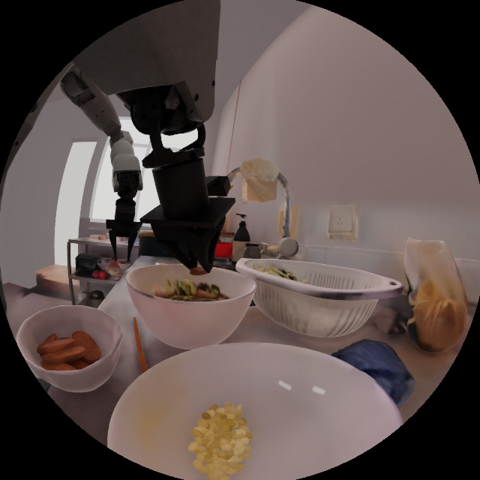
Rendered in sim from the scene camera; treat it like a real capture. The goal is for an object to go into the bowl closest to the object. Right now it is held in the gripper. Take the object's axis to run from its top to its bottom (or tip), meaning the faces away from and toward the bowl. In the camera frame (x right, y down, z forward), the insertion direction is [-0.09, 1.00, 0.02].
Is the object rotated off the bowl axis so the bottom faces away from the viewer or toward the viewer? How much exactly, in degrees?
Toward, 1°
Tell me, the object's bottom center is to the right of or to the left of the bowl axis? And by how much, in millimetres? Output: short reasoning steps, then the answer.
Bottom at x=200, y=272, bowl at x=191, y=277
Gap along the axis ≈ 3.1 mm
Pushed straight in, it lands at x=200, y=274
Its miss has a component of 9.3 px to the right
Scale that way ≈ 0.7 px/mm
Offset = 9.3 / 0.7 = 13.3 mm
Answer: Right, 13.3 mm
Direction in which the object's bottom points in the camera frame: [-0.09, 1.00, 0.00]
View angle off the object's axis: 78°
